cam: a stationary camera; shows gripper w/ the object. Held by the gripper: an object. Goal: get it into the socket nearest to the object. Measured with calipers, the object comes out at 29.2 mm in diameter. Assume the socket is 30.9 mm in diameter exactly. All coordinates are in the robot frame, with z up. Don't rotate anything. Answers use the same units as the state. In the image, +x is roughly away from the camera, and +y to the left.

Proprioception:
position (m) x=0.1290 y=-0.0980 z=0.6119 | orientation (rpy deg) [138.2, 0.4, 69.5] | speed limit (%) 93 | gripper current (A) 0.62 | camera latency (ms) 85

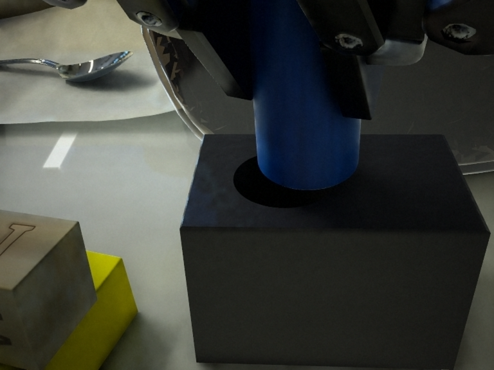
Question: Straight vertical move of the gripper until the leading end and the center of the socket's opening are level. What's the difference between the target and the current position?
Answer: x=0.0000 y=0.0000 z=-0.0078

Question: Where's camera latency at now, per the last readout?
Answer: 85 ms

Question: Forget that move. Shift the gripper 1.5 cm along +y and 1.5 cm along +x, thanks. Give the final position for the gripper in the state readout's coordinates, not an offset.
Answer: x=0.1440 y=-0.0830 z=0.6119
